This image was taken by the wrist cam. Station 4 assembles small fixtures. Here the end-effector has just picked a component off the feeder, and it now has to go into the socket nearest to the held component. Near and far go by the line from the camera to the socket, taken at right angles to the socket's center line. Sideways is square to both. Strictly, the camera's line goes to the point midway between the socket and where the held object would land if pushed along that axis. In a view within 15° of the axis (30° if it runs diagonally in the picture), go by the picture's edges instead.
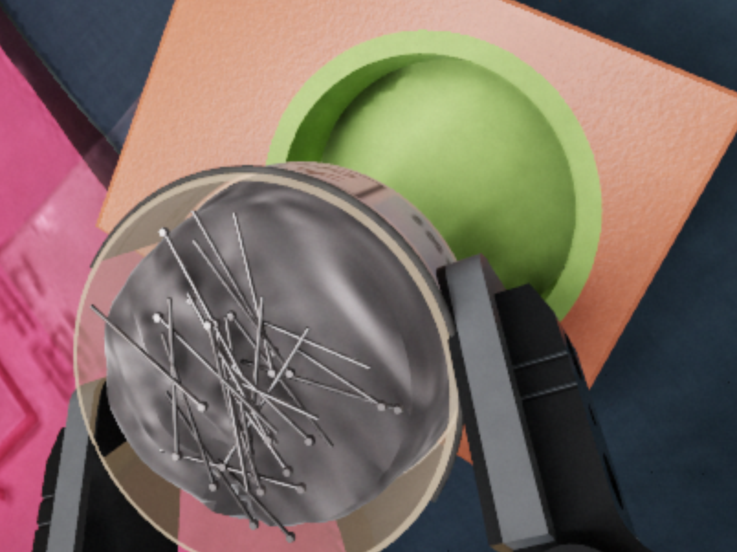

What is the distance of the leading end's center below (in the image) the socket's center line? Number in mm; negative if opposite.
9.6
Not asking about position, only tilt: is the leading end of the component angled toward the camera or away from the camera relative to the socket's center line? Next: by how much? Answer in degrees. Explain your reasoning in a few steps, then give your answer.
If it were straight, the component would be seen about 29° from end-on
It's seen about 25° from end-on
Its tail end leans 29 - 25 = 4° toward the camera, so its leading end points away from the camera
So: 4° away
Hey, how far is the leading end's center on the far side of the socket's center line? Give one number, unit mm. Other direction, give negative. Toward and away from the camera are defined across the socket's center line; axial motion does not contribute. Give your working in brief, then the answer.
Leading end at [306, 329], socket at [417, 206]
Gap along the axis ≈ 30.3 mm
Pushed straight in, it lands at [366, 289]
Its miss has a component of 85.4 px away from the camera
Scale that way ≈ 4.52 px/mm
Offset = 85.4 / 4.52 = 18.9 mm
So: 18.9
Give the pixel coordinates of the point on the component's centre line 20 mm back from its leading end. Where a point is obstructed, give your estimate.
[262, 367]
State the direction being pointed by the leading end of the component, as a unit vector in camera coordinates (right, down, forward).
[0.28, -0.08, 0.96]
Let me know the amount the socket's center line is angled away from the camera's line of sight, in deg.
17
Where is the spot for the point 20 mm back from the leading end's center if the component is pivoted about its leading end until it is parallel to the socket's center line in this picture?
[250, 367]
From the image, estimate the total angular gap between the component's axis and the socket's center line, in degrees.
6
